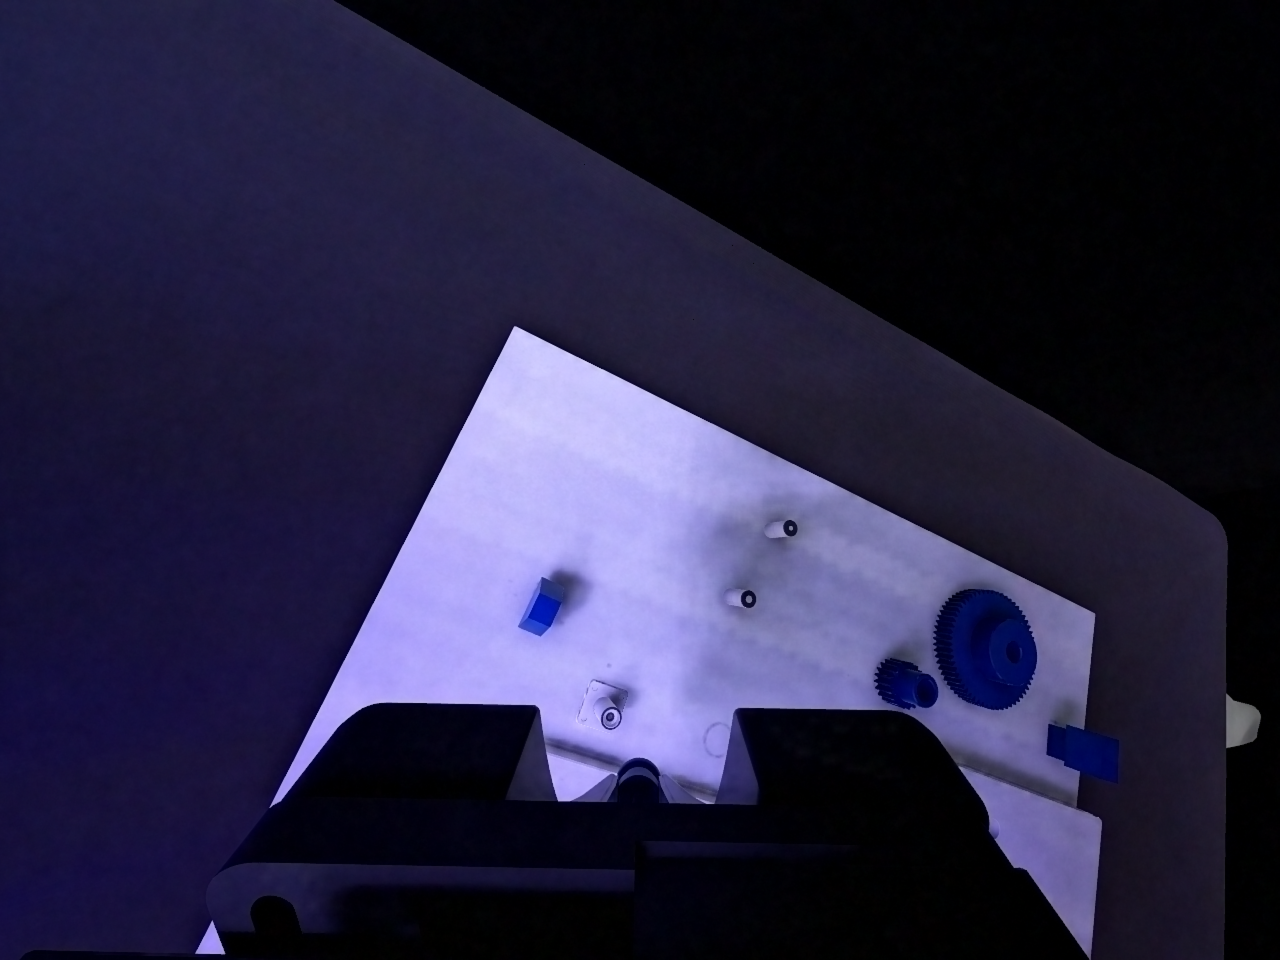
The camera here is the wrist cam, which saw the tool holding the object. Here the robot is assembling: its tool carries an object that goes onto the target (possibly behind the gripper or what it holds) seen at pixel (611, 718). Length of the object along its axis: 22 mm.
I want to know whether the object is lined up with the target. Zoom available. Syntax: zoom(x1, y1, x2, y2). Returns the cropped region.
zoom(560, 670, 710, 820)
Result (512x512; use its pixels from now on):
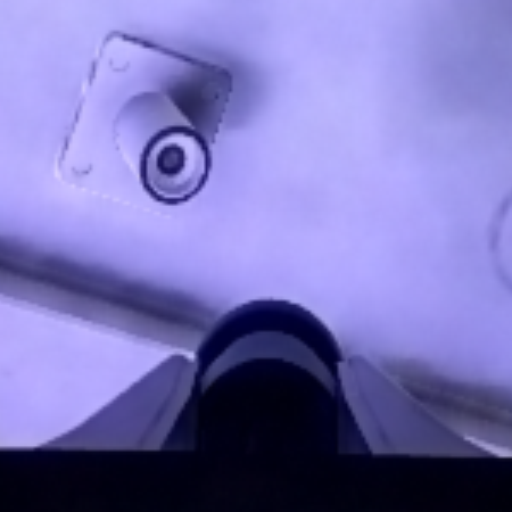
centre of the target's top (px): [176, 166]
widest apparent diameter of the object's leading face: 178 px
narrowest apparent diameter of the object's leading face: 158 px
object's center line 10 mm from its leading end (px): [269, 428]
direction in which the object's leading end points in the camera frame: [-0.01, 0.24, 0.97]
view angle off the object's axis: 19°
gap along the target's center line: 37.0 mm
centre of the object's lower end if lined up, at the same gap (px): [268, 290]
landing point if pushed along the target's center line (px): [176, 241]
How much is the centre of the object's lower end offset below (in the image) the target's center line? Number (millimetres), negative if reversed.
+8.1
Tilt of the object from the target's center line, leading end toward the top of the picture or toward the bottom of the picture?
down
